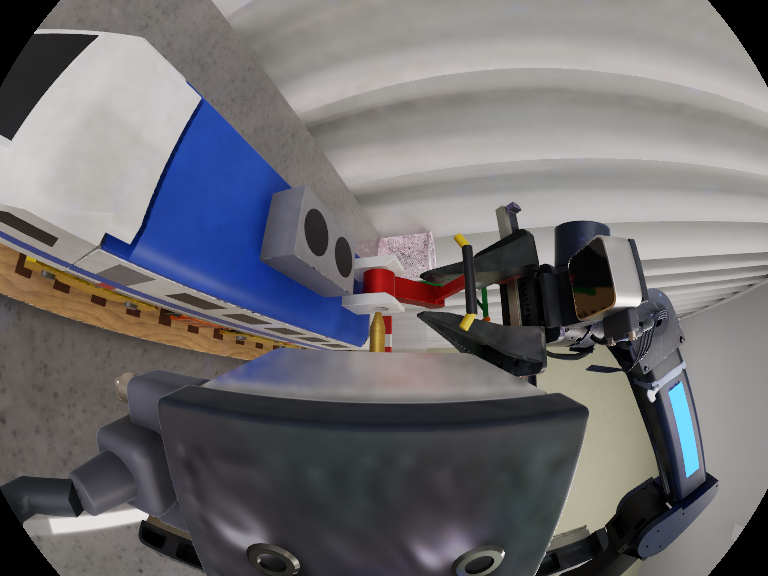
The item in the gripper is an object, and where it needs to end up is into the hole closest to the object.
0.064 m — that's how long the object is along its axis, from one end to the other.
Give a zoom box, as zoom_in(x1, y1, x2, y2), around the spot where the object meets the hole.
zoom_in(330, 290, 430, 390)
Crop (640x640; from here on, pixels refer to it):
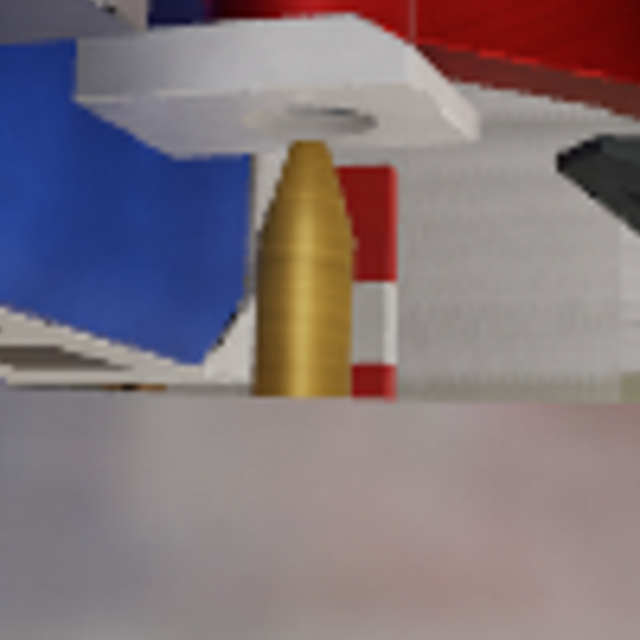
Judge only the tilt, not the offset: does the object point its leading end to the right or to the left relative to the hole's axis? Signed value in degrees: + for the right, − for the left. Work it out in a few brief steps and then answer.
Leading end at [309, 144]
10 mm back along its center line: [305, 264]
If it were straight, that would be at [303, 263]
The difference has a component of 1.2 px to the right
At about 12.25 px/mm, that's 1.2 / 12.25 = 0.1 mm
Its back end leans asin(0.1 / 10) = 1° that way, so its leading end points to the left
Final answer: -1
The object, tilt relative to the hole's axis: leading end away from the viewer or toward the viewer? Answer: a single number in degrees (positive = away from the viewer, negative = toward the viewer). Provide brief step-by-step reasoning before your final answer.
If it were straight, the object would be seen about 77° from end-on
It's seen about 79° from end-on
Its back end leans 79 - 77 = 2° away from the viewer, so its leading end points toward the viewer
Final answer: -2
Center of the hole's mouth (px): [310, 119]
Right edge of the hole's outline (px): [370, 122]
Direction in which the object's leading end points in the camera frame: [0.03, -0.96, 0.27]
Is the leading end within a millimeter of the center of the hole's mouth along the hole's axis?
No
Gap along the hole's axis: 3.0 mm
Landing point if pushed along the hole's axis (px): [310, 109]
